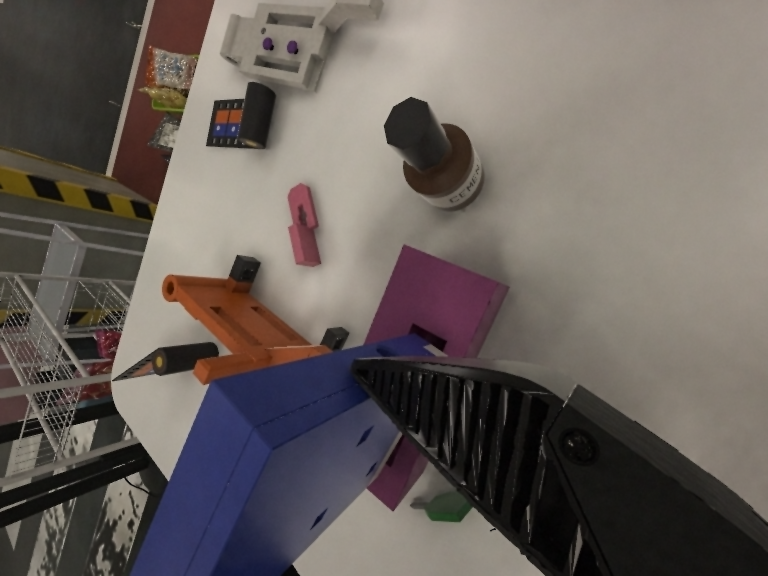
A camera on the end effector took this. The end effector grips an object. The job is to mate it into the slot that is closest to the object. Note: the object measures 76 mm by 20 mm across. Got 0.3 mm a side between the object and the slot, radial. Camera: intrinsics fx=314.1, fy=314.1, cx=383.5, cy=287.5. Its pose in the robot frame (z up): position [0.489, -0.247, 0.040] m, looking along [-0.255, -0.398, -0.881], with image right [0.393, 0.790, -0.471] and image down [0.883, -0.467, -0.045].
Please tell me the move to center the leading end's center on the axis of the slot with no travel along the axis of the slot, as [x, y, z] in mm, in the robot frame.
[-3.0, 1.0, 0.0]
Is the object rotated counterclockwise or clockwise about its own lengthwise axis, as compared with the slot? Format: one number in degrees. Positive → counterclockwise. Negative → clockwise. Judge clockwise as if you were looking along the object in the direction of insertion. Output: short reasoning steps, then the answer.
Across its leading end, its midline runs from (380, 393) to (411, 419)
Matched to the slot, that would run from (380, 395) to (412, 417)
So it's rolled about 6° clockwise
So: -6
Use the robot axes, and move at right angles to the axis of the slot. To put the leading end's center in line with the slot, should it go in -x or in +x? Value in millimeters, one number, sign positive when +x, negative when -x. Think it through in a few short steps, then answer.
Move right ≈ -0.4 mm, along [0.45, 0.90, 0.00]
Move down in the image ≈ -3.1 mm, along [0.90, -0.45, 0.00]
x: -0.4 × 0.45 + -3.1 × 0.9 = -3.0 mm
So: -3.0
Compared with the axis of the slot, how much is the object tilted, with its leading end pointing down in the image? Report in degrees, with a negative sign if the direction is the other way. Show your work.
Leading end at (395, 406)
50 mm back along its center line: (338, 445)
If it were straight, that would be at (337, 444)
The difference has a component of 0.5 px down in the image
At about 2.75 px/mm, that's 0.5 / 2.75 = 0.2 mm
Its tail end leans asin(0.2 / 50) = 0° that way
So: 0
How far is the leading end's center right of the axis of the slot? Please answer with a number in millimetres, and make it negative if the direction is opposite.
0.4
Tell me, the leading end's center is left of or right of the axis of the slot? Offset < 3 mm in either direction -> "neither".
neither
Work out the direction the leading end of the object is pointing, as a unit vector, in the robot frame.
[-0.01, -0.01, -1.00]
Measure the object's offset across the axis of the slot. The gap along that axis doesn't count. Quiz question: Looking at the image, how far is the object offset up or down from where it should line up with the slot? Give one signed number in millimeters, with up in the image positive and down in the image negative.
-3.1 mm
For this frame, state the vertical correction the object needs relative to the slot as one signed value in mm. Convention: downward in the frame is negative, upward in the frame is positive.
+3.1 mm
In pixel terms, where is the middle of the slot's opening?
(401, 395)
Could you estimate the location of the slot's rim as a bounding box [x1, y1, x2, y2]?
[361, 322, 447, 467]
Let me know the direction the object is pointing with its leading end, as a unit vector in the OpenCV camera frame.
[0.46, 0.04, 0.89]
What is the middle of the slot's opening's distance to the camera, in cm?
17.9 cm
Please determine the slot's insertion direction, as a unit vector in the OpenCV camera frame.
[0.47, 0.05, 0.88]
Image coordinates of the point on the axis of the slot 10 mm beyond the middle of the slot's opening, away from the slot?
(393, 400)
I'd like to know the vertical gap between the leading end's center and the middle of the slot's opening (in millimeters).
8.0
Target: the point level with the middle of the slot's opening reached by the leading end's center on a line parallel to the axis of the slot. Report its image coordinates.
(402, 401)
